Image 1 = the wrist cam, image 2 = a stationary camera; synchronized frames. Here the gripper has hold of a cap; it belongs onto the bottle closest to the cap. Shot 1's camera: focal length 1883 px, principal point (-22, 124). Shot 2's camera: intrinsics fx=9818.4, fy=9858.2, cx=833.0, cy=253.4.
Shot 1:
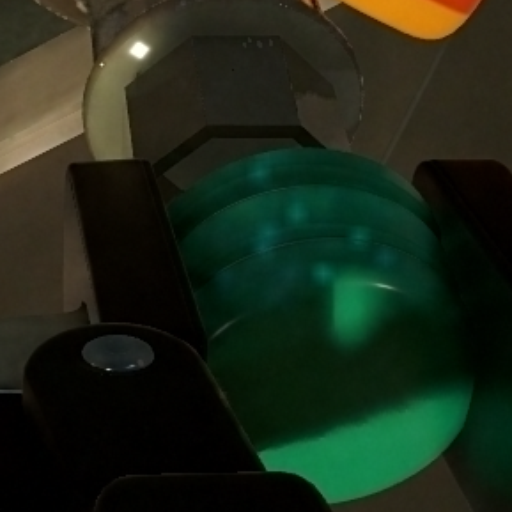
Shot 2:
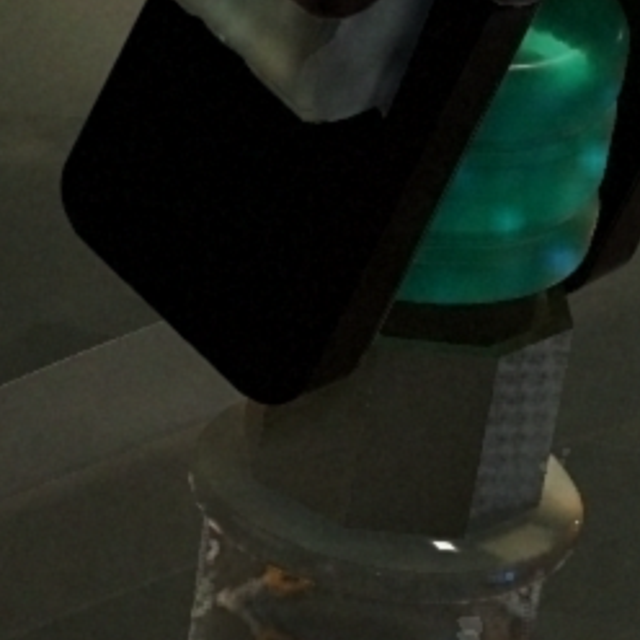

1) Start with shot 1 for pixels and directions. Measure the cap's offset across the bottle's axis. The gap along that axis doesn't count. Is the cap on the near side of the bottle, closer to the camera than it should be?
No
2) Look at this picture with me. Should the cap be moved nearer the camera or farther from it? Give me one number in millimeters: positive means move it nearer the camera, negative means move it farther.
+2 mm
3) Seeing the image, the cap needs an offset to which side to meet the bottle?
The left
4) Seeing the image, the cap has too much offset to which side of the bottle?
The right
